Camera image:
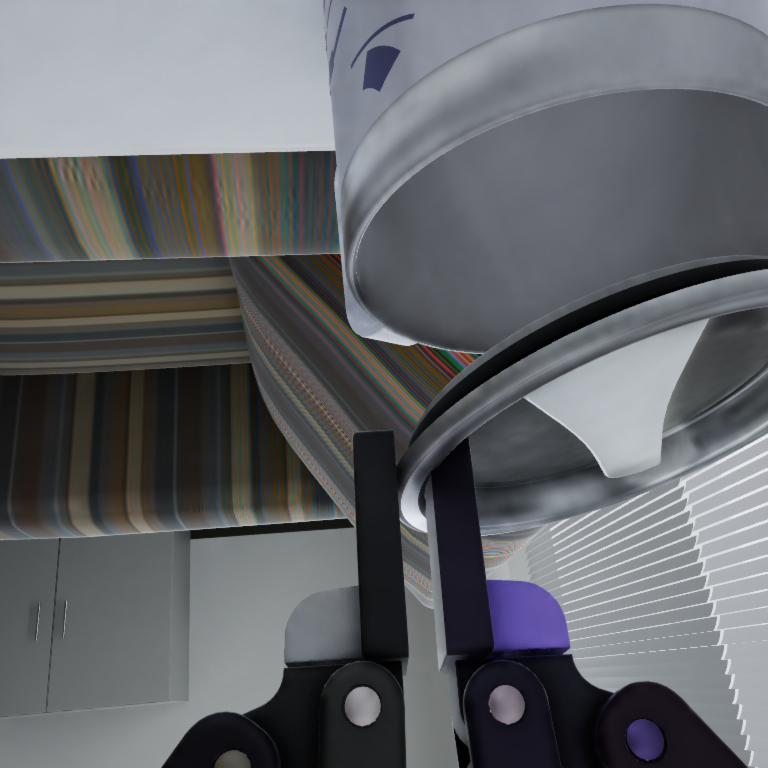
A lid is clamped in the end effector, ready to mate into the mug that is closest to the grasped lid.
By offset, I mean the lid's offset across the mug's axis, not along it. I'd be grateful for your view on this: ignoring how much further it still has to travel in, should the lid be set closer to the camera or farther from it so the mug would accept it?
closer
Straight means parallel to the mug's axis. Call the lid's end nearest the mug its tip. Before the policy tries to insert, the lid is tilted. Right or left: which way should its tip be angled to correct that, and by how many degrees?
Right, 12 degrees
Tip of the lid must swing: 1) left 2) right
2
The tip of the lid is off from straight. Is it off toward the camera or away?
away
